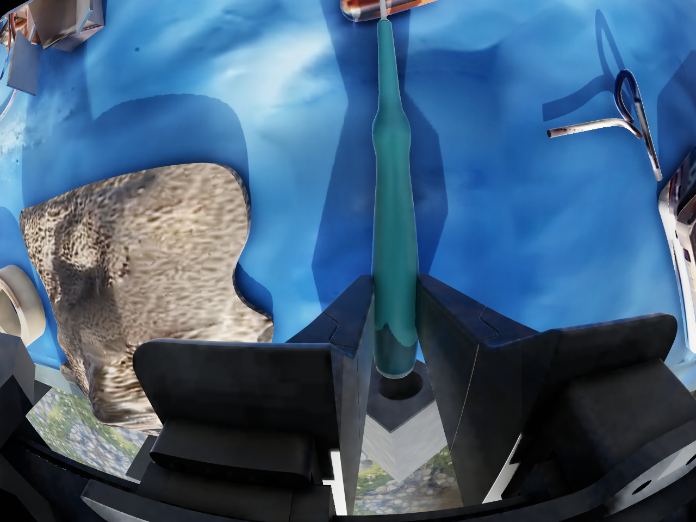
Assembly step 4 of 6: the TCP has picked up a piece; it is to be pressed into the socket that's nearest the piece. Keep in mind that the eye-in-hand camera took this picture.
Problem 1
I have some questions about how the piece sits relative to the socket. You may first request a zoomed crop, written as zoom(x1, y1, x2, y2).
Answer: zoom(250, 250, 460, 460)
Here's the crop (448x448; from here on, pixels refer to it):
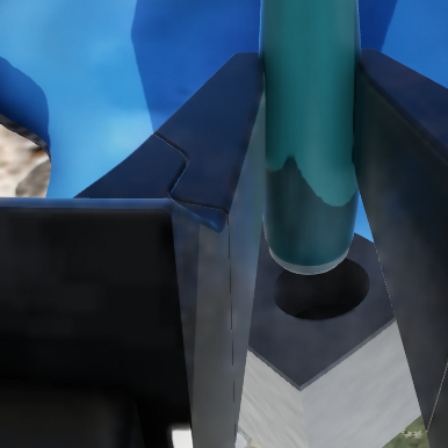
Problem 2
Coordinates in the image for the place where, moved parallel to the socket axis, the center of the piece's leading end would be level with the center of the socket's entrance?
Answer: (313, 287)
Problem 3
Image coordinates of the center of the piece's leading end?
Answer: (308, 255)
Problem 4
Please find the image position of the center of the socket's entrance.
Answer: (320, 286)
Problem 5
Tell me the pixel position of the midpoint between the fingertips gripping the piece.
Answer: (295, 83)
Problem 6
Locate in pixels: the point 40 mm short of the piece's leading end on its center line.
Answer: (310, 39)
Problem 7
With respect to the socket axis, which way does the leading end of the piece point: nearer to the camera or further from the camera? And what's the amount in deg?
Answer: further, 1°
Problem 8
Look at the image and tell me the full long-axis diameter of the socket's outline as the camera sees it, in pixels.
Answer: 98 px
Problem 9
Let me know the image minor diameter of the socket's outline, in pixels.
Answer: 63 px
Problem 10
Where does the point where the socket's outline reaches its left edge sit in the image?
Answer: (272, 293)
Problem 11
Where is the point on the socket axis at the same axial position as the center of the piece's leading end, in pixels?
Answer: (316, 254)
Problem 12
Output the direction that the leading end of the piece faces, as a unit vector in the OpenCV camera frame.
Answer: [0.06, 0.94, 0.34]
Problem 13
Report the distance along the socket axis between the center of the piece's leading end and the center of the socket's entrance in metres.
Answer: 0.0075 m
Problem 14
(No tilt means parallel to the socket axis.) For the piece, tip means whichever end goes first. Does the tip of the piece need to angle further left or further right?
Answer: Further right
